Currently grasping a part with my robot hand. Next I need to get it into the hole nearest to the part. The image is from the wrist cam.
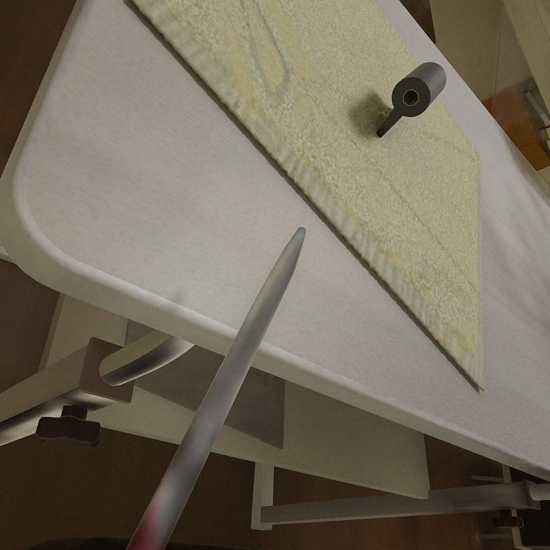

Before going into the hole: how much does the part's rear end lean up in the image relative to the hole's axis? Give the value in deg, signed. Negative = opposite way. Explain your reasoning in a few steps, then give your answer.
Leading end at (302, 229)
50 mm back along its center line: (236, 359)
If it were straight, that would be at (215, 322)
The difference has a component of 35.2 px down in the image
At about 3.37 px/mm, that's 35.2 / 3.37 = 10.4 mm
Its rear end leans asin(10.4 / 50) = 12° that way, so its leading end points up in the image
Answer: -12
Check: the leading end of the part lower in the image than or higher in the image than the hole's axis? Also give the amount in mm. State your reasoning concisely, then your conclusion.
Leading end at (302, 229), hole at (410, 97)
Gap along the axis ≈ 165.0 mm
Pushed straight in, it lands at (420, 103)
Its miss has a component of 5.0 px down in the image
Scale that way ≈ 1.9 px/mm
Offset = 5.0 / 1.9 = 2.6 mm
Answer: Lower, 2.6 mm
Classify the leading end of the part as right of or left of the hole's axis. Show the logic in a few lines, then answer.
Leading end at (302, 229), hole at (410, 97)
Gap along the axis ≈ 165.0 mm
Pushed straight in, it lands at (420, 103)
Its miss has a component of 10.7 px right
Scale that way ≈ 1.84 px/mm
Offset = 10.7 / 1.84 = 5.8 mm
Answer: Right
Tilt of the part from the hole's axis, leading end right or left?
Left
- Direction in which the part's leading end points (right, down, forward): [0.35, -0.67, 0.66]
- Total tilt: 13°
